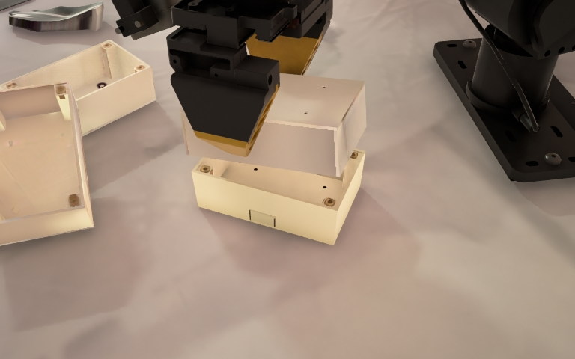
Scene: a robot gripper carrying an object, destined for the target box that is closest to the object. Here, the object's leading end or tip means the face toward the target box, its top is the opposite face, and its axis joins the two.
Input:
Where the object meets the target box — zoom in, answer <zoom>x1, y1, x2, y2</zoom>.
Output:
<zoom>100, 0, 430, 330</zoom>
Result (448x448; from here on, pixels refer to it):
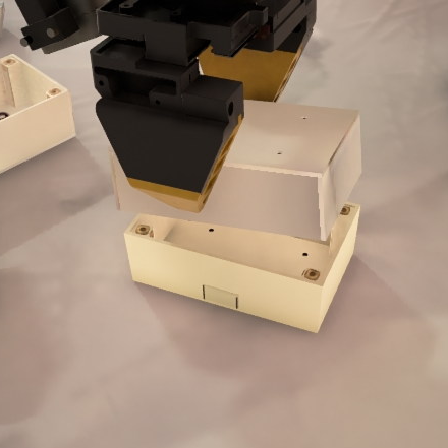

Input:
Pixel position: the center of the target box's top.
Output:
[244, 218]

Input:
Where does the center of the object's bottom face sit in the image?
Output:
[241, 190]

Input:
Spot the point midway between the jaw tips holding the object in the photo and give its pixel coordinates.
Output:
[213, 173]

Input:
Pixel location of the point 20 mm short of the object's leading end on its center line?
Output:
[238, 156]

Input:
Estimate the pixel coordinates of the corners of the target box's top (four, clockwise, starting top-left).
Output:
[178, 161], [361, 204], [322, 287], [123, 233]

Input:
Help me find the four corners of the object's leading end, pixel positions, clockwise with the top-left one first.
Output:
[173, 149], [361, 171], [325, 240], [116, 210]

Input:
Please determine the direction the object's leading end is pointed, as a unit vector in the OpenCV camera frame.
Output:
[0.07, 0.83, 0.56]

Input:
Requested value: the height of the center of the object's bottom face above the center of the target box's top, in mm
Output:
21.9 mm

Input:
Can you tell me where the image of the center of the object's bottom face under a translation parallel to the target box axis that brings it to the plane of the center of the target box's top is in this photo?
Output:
[242, 222]

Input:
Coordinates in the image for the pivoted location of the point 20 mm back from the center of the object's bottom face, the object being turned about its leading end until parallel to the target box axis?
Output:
[241, 159]

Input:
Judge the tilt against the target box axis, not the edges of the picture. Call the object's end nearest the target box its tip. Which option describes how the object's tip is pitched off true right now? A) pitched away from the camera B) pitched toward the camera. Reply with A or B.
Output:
B

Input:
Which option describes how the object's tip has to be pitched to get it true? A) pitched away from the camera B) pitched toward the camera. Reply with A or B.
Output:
A

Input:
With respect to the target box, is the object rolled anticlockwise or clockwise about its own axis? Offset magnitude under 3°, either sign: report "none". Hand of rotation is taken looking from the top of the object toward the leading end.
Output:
none

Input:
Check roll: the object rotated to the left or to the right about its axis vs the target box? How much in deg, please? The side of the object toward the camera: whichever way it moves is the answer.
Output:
right, 1°

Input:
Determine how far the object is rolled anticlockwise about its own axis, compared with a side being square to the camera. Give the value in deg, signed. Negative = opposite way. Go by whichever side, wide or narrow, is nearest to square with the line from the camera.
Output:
-24

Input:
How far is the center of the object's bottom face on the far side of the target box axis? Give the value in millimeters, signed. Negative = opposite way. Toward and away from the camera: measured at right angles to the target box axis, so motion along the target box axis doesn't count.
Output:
-3.1

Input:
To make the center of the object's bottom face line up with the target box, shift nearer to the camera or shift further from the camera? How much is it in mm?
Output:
further, 3.1 mm

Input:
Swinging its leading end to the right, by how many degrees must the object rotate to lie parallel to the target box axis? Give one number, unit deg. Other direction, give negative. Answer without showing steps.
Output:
-4

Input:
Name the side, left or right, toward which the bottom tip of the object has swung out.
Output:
right
